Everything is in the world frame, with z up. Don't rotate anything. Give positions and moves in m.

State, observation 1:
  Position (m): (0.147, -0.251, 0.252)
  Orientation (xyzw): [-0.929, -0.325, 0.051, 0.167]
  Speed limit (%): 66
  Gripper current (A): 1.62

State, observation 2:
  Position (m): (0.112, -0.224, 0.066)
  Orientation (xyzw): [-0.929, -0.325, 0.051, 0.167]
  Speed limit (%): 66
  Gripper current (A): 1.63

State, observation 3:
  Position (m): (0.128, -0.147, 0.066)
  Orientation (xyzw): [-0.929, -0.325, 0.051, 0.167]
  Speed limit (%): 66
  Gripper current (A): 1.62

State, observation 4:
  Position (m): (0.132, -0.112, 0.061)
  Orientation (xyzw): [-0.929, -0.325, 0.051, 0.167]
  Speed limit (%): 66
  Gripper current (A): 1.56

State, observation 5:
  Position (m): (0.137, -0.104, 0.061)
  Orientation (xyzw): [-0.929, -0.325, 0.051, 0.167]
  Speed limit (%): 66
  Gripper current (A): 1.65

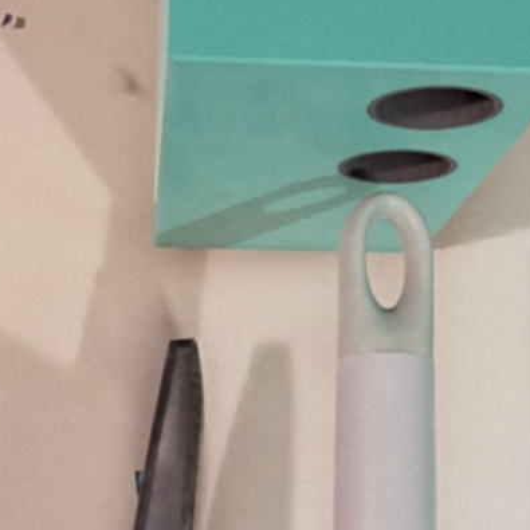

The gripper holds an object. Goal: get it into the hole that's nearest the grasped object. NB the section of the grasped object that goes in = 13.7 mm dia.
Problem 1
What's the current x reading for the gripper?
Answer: 0.137 m
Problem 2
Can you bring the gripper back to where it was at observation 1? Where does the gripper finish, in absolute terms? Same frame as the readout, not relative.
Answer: (0.147, -0.251, 0.252)
